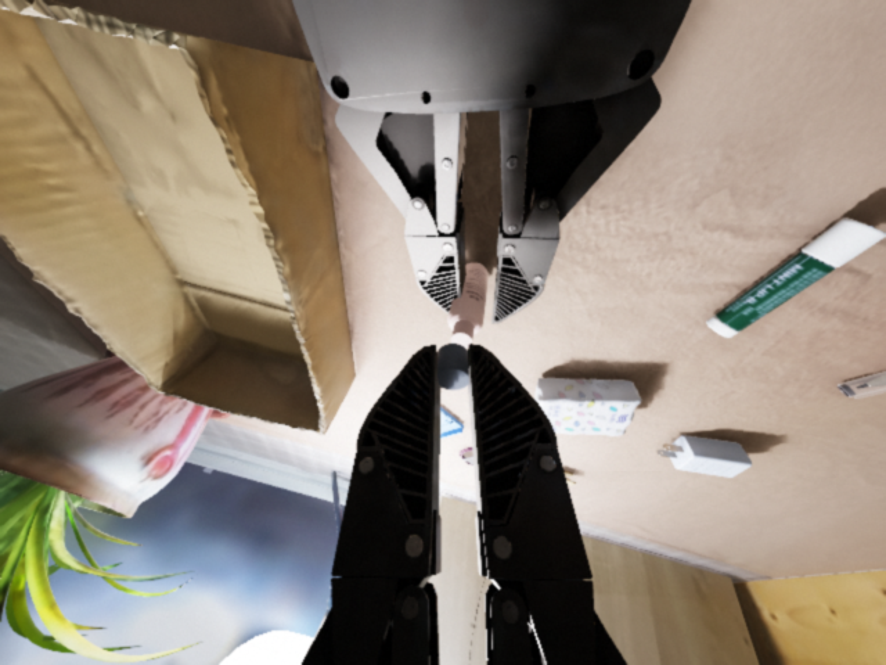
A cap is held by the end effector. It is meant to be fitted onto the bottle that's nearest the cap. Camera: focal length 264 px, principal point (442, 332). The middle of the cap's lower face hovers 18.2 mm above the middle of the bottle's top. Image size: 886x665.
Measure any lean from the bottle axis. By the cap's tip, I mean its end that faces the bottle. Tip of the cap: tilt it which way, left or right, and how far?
10° to the right
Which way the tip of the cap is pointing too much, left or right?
It points too much to the left.
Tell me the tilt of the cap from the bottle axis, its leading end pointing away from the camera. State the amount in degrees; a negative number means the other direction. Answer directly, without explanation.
+2
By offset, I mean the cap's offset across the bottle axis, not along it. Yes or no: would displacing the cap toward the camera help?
No
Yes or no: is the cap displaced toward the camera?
Yes
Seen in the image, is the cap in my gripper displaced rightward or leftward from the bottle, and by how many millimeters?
Leftward, 3 mm
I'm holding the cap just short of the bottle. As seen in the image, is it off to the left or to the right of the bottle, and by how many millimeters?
To the left, 3 mm
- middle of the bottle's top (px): (461, 341)
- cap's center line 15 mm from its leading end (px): (453, 380)
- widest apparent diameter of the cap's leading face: 33 px
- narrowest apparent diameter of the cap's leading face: 23 px
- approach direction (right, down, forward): [0.18, -0.64, 0.74]
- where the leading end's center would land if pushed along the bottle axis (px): (458, 329)
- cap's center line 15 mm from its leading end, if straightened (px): (447, 379)
